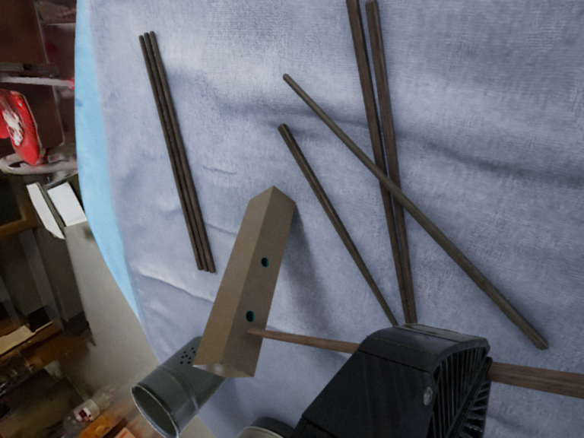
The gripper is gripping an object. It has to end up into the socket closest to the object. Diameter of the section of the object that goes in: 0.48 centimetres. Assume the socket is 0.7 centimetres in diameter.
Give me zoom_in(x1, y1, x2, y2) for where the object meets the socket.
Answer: zoom_in(200, 290, 300, 390)
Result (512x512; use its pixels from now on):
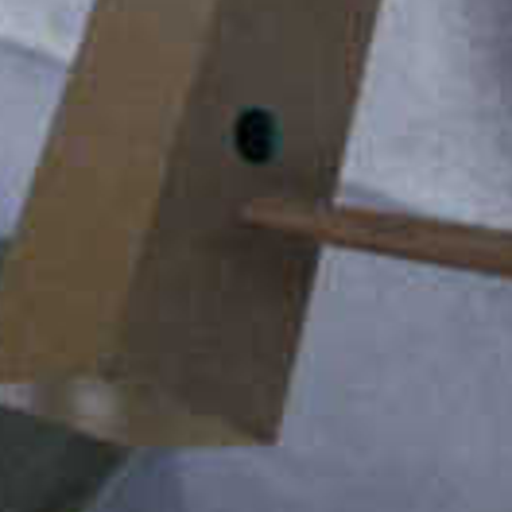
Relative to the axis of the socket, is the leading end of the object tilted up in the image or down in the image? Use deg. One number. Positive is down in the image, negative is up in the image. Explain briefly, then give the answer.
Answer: Leading end at (252, 211)
30 mm back along its center line: (437, 242)
If it were straight, that would be at (414, 183)
The difference has a component of 63.1 px down in the image
At about 9.46 px/mm, that's 63.1 / 9.46 = 6.7 mm
Its rear end leans asin(6.7 / 30) = 13° that way, so its leading end points up in the image
Answer: -13
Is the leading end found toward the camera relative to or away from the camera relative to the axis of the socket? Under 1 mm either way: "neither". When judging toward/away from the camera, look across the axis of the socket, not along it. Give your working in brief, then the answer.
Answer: Leading end at (252, 211), socket at (257, 135)
Gap along the axis ≈ 3.9 mm
Pushed straight in, it lands at (233, 215)
Its miss has a component of 34.4 px toward the camera
Scale that way ≈ 6.49 px/mm
Offset = 34.4 / 6.49 = 5.3 mm
Answer: Toward
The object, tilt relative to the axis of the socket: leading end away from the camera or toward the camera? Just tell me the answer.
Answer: Toward
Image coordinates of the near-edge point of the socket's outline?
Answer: (234, 139)
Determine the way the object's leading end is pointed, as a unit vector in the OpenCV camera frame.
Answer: [-0.77, 0.10, 0.63]
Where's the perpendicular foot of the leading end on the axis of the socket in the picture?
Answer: (275, 131)
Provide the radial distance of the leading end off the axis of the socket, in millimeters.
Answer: 10.3 mm
